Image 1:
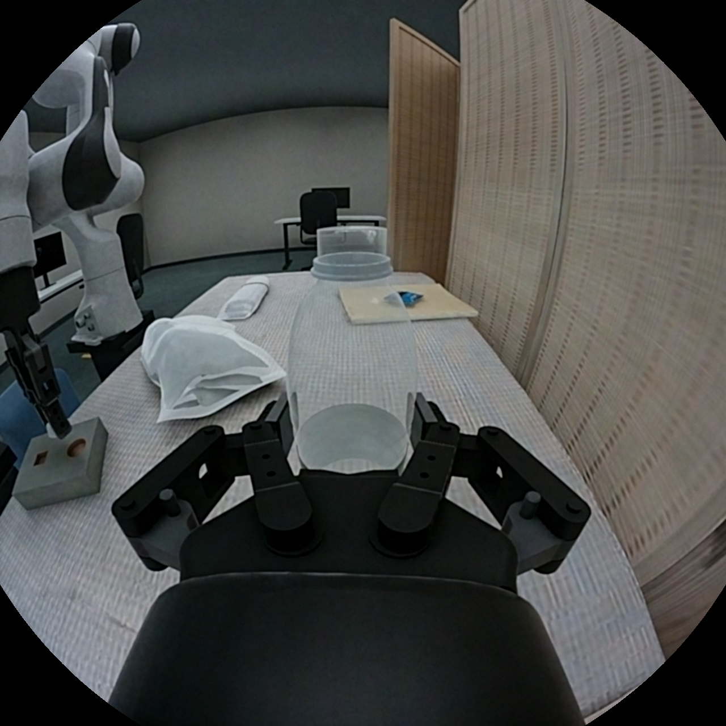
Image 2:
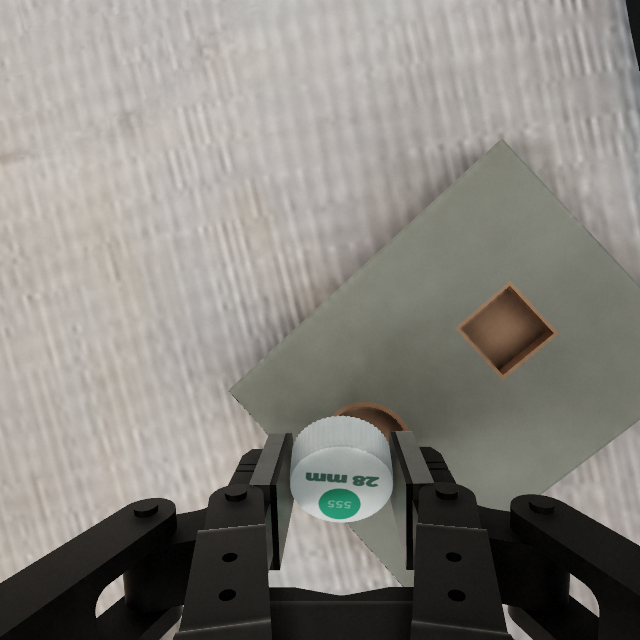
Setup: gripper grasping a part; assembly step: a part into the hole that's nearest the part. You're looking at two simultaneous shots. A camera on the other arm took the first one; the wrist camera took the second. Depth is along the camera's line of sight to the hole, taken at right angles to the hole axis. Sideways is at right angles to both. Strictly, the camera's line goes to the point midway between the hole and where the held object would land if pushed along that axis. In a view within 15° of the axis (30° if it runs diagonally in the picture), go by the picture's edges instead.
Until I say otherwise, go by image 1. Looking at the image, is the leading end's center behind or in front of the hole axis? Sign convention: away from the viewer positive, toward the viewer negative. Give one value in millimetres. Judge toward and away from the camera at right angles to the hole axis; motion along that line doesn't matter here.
-7
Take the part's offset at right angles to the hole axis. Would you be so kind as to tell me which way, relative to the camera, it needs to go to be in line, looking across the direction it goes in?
Away from the camera
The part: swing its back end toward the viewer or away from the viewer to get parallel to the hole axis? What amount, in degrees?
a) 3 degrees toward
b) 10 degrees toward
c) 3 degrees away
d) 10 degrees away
b
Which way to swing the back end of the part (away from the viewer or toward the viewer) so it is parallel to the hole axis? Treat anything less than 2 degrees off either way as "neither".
Toward
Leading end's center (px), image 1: [60, 433]
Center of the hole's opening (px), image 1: [76, 447]
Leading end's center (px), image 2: [341, 455]
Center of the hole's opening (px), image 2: [365, 448]
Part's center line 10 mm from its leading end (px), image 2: [341, 478]
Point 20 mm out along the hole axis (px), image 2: [362, 468]
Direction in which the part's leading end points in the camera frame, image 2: [0.03, -0.44, 0.90]
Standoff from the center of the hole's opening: 32 mm
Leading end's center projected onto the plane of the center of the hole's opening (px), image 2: [349, 425]
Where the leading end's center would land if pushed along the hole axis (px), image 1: [73, 453]
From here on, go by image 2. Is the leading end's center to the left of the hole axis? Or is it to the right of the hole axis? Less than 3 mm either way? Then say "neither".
Left
